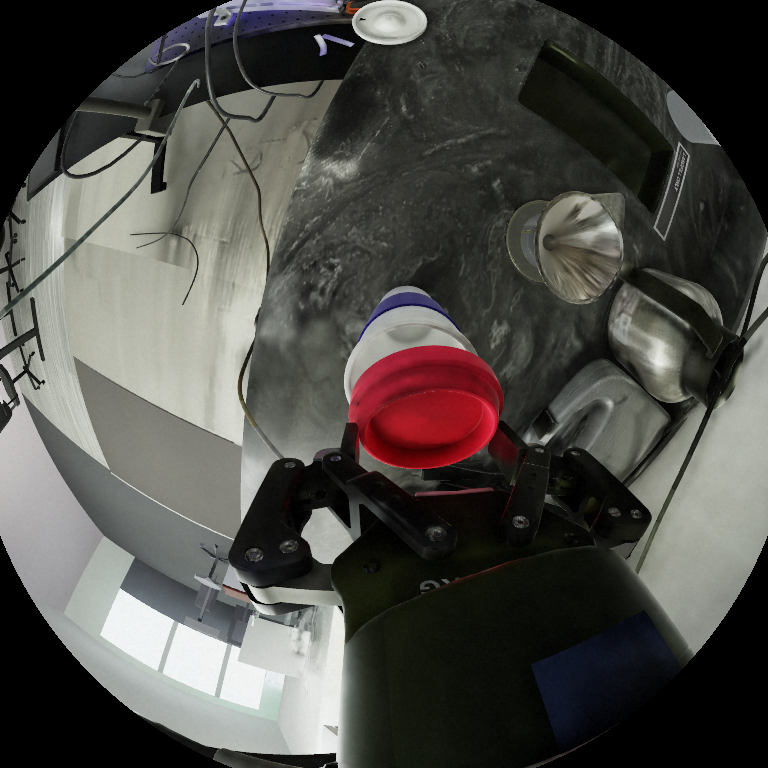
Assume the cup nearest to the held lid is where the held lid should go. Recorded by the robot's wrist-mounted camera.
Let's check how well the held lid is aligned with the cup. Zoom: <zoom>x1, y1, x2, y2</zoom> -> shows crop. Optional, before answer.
<zoom>260, 210, 560, 510</zoom>
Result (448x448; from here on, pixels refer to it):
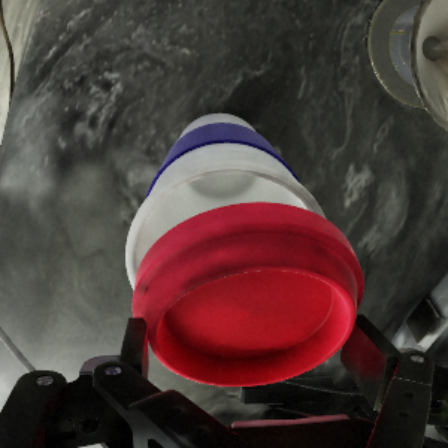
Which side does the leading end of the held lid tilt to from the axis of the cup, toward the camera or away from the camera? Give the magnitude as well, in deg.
toward, 15 degrees
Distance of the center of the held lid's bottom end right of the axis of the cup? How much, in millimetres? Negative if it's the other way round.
5.8
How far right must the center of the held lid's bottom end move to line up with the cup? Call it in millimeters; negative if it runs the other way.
-5.8
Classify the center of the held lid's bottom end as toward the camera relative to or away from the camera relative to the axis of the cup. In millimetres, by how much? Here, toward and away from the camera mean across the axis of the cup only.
away, 5.0 mm
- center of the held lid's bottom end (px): [247, 291]
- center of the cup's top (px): [230, 266]
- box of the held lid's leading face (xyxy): [135, 201, 355, 351]
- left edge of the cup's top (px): [127, 277]
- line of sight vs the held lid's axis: 50 degrees
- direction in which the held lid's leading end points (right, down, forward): [-0.02, -0.71, 0.71]
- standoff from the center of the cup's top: 12.6 mm
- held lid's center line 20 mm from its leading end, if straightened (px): [251, 322]
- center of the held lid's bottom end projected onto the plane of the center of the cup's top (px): [245, 274]
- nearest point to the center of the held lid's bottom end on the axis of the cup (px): [231, 282]
